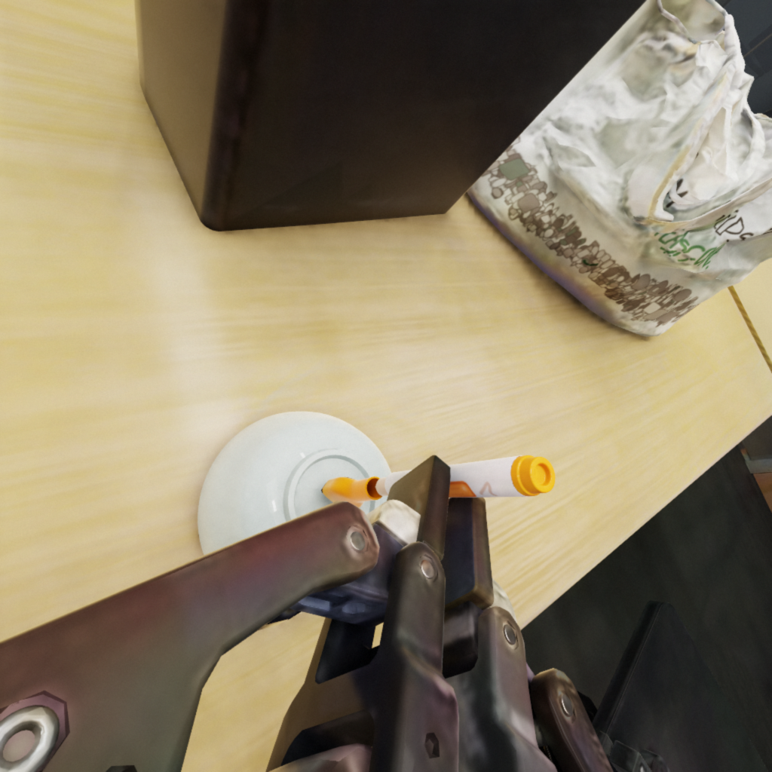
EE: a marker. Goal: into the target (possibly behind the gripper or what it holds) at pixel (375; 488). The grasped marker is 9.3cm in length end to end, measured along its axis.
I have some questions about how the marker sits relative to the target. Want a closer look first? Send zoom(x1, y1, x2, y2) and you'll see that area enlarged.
zoom(340, 420, 440, 520)
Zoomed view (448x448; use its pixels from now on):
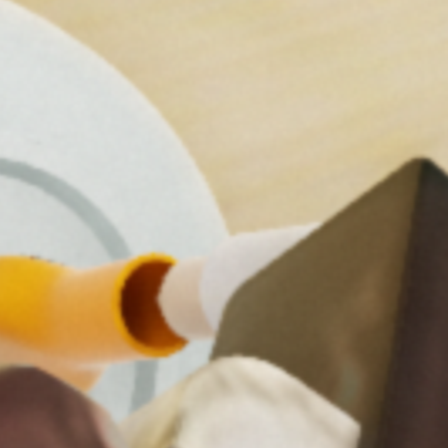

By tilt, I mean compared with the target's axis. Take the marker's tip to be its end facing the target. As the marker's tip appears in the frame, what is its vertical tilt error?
Tip tilted up

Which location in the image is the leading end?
[163, 300]

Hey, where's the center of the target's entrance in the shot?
[158, 304]

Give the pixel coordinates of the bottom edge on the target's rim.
[166, 349]

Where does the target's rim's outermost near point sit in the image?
[119, 311]

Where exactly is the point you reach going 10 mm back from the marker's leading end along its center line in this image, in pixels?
[209, 298]

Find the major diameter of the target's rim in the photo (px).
90 px

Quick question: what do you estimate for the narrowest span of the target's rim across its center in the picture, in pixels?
76 px

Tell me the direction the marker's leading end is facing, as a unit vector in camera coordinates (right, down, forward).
[-0.46, 0.25, 0.85]

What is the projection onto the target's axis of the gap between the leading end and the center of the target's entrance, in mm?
1 mm

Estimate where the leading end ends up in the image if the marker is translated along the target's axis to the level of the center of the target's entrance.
[157, 301]

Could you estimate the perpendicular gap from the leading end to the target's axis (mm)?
0 mm
